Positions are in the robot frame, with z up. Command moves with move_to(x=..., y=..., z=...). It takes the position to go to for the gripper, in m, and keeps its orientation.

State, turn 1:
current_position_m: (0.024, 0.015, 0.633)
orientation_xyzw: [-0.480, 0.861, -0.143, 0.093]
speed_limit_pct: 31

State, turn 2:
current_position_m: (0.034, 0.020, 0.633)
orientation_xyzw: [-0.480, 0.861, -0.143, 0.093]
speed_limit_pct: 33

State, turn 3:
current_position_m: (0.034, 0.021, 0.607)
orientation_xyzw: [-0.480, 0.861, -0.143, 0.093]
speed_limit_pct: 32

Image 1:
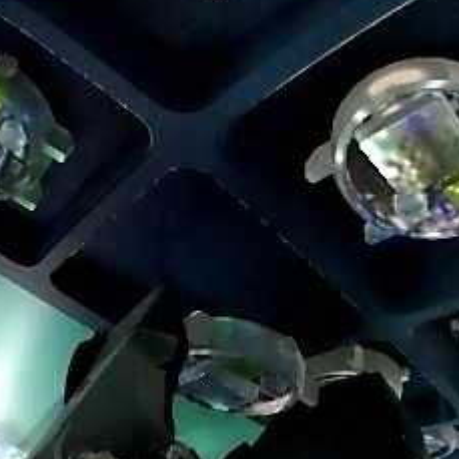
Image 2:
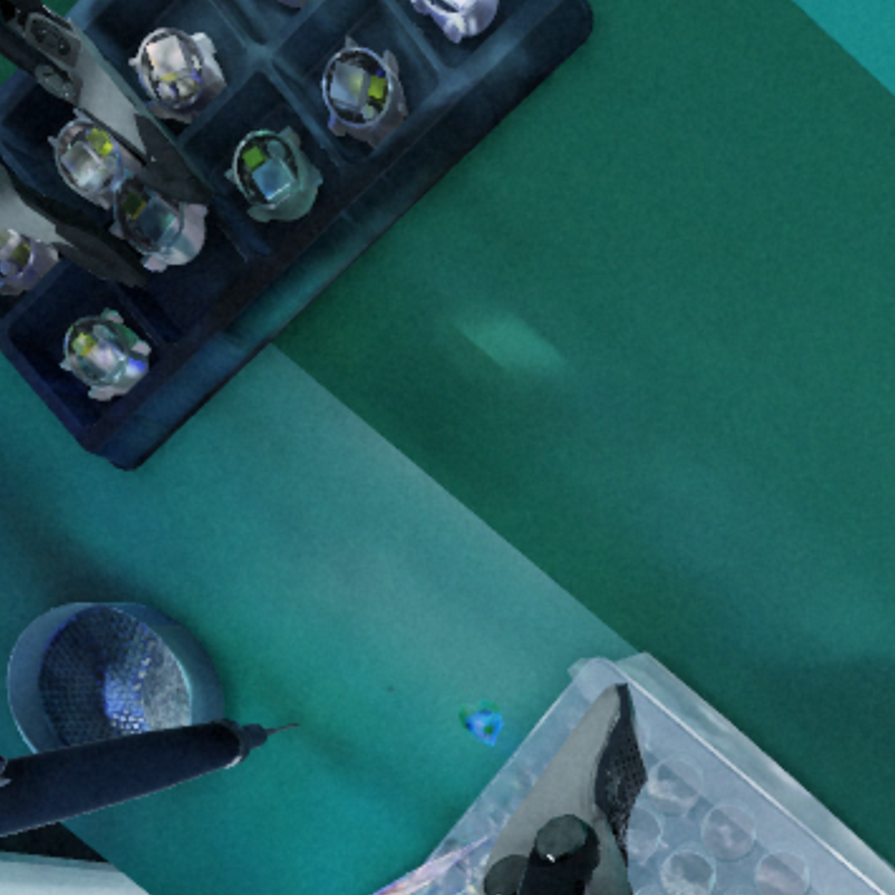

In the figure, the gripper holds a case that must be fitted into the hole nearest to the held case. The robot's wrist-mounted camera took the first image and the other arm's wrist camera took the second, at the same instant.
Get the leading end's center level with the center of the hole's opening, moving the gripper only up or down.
move_to(x=0.034, y=0.021, z=0.600)
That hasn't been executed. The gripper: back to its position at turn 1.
move_to(x=0.024, y=0.015, z=0.633)
